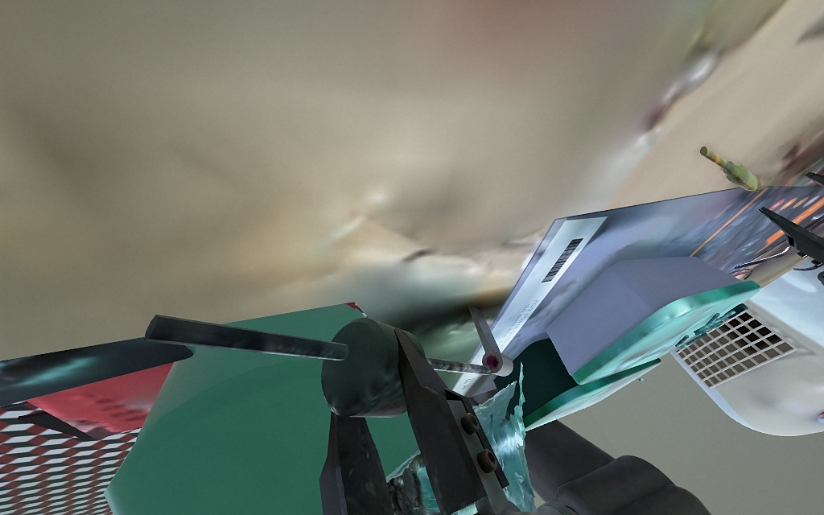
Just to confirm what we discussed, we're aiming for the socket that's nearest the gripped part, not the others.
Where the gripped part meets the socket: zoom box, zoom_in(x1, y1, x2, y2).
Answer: zoom_in(430, 330, 530, 430)
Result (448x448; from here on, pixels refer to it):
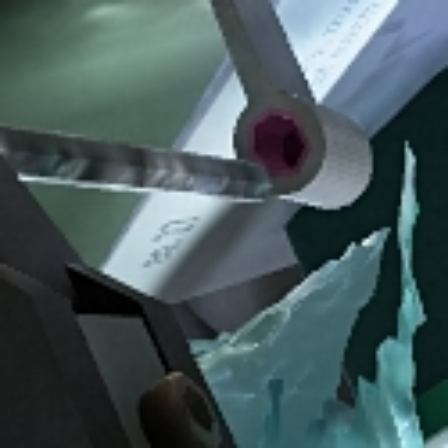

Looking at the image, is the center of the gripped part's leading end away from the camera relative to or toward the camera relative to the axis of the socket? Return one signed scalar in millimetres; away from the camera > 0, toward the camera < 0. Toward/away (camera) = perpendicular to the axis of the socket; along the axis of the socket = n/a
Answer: 2

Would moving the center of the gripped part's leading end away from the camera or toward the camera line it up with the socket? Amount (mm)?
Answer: toward, 2 mm

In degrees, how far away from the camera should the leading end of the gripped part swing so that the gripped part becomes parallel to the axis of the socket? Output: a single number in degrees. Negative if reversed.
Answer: 1.8

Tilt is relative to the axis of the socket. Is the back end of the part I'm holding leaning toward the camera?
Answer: No.

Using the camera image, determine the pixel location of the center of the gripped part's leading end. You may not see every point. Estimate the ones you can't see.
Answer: (253, 183)

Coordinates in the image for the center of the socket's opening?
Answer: (278, 142)

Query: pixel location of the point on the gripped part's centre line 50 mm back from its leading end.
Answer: (96, 140)

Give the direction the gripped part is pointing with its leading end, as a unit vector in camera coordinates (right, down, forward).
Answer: [0.61, 0.38, 0.69]

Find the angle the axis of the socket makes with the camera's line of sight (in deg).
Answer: 23.0°

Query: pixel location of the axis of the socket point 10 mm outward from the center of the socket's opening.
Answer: (253, 134)

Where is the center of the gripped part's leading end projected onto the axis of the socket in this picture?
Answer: (274, 141)

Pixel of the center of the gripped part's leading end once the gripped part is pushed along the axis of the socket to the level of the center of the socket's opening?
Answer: (257, 184)
